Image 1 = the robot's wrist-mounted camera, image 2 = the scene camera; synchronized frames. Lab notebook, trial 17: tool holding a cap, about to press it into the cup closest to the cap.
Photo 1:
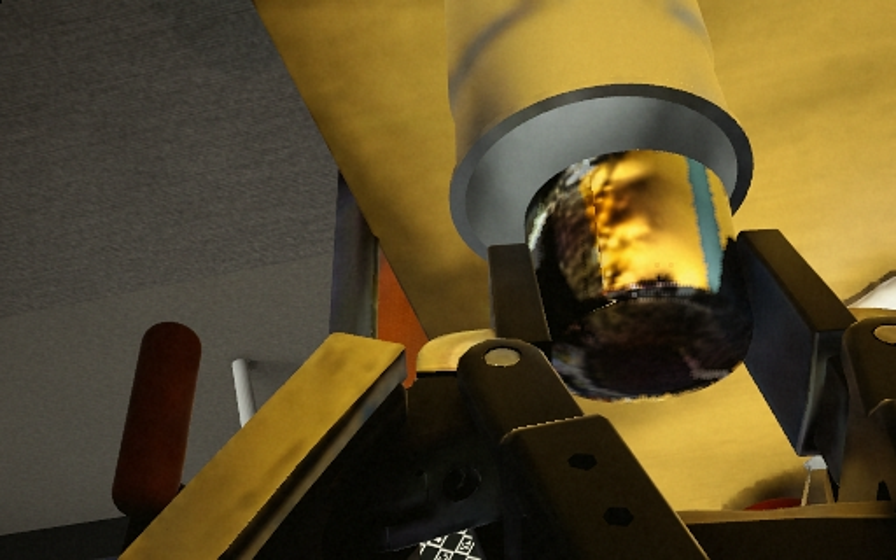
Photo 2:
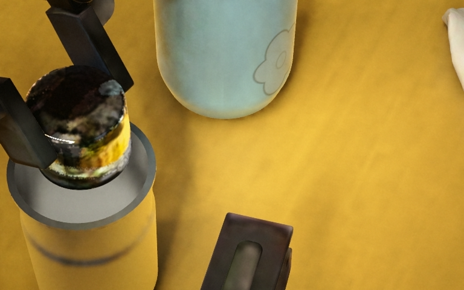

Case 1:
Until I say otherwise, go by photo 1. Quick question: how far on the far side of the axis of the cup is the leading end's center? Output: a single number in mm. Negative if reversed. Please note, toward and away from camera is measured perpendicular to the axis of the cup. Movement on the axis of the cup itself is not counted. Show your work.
Photo 1: leading end at (624, 215), cup at (598, 191)
Photo 2: leading end at (83, 150), cup at (81, 168)
Let g be the gap along the axis, d the offset away from photo 1's camera, and s the offset to the right in photo 1
s ≈ 3.8 mm
In photo 1 it looks 5.2 mm out along the axis: 0.77 g + 0.64 d - 0.01 s = 5.2
In photo 2 it looks 7.0 mm out along the axis: 0.6 g - 0.48 d + 0.64 s = 7.0
Solving: g = 7.2 mm, d = -0.5 mm
=> -0.5
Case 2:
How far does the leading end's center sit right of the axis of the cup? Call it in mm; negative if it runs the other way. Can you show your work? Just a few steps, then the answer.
Leading end at (624, 215), cup at (598, 191)
Gap along the axis ≈ 7.2 mm
Pushed straight in, it lands at (618, 186)
Its miss has a component of 20.4 px right
Scale that way ≈ 5.31 px/mm
Offset = 20.4 / 5.31 = 3.8 mm
=> +3.8
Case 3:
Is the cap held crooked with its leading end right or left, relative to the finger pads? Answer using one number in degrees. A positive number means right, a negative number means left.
+2
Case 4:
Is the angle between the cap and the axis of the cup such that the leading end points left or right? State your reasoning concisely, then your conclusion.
Leading end at (624, 215)
30 mm back along its center line: (642, 353)
If it were straight, that would be at (652, 353)
The difference has a component of 9.6 px left
At about 6.03 px/mm, that's 9.6 / 6.03 = 1.6 mm
Its back end leans asin(1.6 / 30) = 3° that way, so its leading end points right
=> right
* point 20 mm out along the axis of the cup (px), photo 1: (614, 276)
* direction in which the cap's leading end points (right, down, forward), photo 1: [0.00, -0.81, 0.58]
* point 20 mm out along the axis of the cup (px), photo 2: (76, 137)
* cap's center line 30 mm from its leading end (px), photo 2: (72, 102)
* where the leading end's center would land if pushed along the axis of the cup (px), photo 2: (85, 161)
